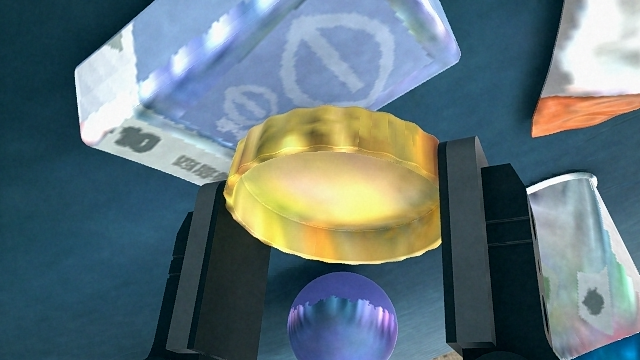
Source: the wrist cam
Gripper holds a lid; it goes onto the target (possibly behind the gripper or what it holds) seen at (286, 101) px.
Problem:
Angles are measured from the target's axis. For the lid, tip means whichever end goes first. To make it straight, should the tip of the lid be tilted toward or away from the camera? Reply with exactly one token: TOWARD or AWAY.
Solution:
TOWARD

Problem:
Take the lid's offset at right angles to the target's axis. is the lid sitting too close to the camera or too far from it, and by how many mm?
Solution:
too far from the camera, 7.6 mm

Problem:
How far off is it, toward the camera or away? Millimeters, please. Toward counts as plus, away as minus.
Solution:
-7.6 mm

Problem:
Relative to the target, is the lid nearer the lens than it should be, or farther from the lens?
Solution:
Farther

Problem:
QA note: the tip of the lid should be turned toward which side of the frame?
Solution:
Left

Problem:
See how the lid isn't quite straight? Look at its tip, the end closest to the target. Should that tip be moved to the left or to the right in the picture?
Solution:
Left

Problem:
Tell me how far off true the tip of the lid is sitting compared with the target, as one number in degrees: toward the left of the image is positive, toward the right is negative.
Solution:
-23°

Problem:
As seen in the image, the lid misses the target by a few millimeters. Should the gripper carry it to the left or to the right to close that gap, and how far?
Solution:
To the left, 5.7 mm

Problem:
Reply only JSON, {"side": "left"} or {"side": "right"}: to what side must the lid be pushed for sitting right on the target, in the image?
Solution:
{"side": "left"}
